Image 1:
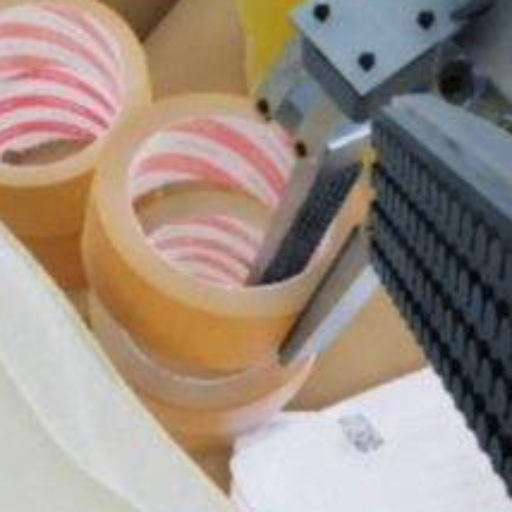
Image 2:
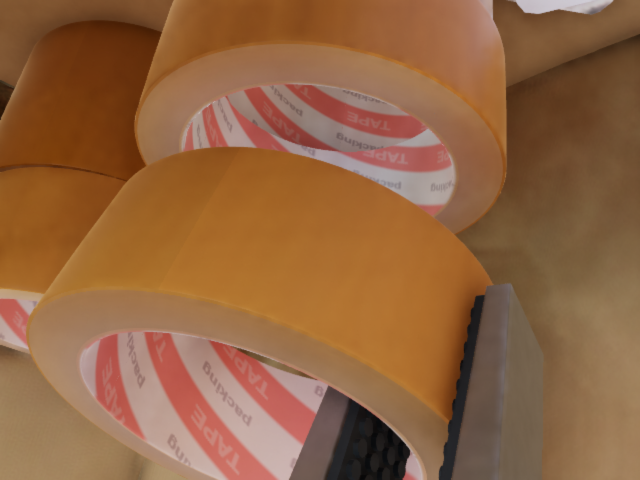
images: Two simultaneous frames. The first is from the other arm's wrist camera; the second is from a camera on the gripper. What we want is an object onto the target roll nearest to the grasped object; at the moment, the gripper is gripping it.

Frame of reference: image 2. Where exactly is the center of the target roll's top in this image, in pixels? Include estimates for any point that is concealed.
(317, 176)
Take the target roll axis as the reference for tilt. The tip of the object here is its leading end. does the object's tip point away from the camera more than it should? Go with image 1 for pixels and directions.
no
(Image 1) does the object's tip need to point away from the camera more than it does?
yes
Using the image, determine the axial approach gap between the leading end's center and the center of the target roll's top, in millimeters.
38.8
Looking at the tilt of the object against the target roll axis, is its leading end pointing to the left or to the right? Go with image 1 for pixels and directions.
left
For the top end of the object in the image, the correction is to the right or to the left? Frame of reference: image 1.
left
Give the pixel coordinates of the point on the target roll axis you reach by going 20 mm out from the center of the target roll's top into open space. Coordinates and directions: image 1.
(206, 277)
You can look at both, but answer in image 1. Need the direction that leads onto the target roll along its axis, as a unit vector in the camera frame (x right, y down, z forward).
[0.07, 0.28, 0.96]
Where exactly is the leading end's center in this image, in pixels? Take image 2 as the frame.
(297, 303)
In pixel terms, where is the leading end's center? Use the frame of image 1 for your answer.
(209, 256)
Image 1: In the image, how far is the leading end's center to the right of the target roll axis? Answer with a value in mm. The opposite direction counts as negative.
1.5
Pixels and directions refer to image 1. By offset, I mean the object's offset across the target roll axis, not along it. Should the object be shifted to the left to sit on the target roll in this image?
Yes
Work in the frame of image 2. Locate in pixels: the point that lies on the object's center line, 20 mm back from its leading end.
(270, 372)
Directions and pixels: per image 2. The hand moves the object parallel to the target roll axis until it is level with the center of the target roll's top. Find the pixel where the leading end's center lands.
(317, 173)
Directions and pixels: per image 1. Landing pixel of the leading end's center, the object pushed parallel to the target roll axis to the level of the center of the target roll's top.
(209, 296)
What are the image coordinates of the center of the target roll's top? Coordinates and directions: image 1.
(206, 296)
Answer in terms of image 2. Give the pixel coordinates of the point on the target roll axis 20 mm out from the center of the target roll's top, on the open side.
(307, 239)
